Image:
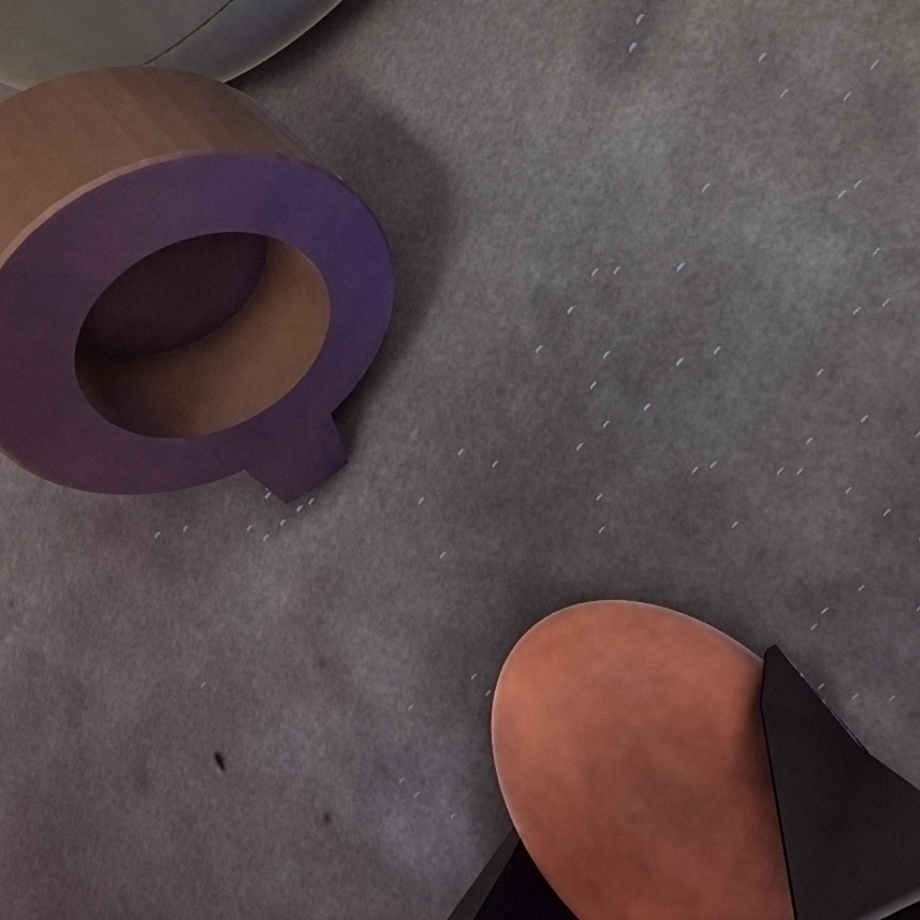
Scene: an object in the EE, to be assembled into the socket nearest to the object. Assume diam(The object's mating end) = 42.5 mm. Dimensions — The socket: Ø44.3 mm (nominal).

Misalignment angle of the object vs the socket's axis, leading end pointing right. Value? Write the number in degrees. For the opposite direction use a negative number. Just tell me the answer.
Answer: -8
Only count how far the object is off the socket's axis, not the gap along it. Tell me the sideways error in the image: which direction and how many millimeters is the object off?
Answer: Right, 8.9 mm
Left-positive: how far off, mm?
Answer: -8.9 mm
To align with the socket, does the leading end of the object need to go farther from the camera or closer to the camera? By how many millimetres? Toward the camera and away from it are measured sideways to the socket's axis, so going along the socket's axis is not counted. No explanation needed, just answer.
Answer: Closer, 6.7 mm
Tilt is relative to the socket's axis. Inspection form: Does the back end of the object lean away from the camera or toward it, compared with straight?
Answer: The back end leans 24° away from the camera.
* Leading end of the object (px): (521, 637)
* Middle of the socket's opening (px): (215, 341)
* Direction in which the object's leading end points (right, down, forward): [-0.73, -0.68, 0.03]
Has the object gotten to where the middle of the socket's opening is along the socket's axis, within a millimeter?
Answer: No
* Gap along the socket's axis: 77.1 mm
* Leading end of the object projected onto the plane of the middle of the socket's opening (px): (274, 335)
